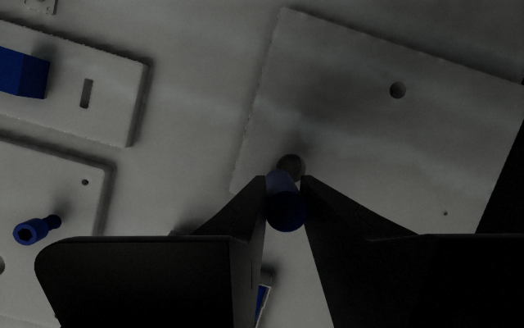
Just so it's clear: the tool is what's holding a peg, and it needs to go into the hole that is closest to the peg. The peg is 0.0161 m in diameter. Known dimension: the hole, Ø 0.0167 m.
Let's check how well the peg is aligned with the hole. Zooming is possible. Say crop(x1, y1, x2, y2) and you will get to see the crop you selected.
crop(220, 130, 320, 230)
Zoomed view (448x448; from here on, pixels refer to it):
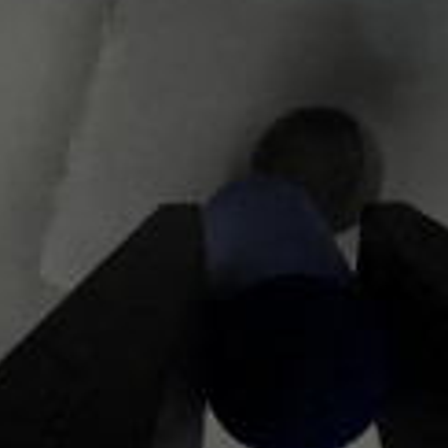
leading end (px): [259, 237]
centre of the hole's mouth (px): [318, 172]
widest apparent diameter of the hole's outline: 133 px
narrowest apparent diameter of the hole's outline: 129 px
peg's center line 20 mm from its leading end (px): [271, 279]
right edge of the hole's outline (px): [384, 172]
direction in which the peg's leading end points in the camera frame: [0.00, -0.15, 0.99]
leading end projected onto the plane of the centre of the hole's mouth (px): [256, 232]
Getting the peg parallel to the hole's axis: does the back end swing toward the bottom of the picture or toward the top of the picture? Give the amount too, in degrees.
0°
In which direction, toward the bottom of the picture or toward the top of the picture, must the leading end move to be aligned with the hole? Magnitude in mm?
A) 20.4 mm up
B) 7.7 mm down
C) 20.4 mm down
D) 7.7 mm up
D
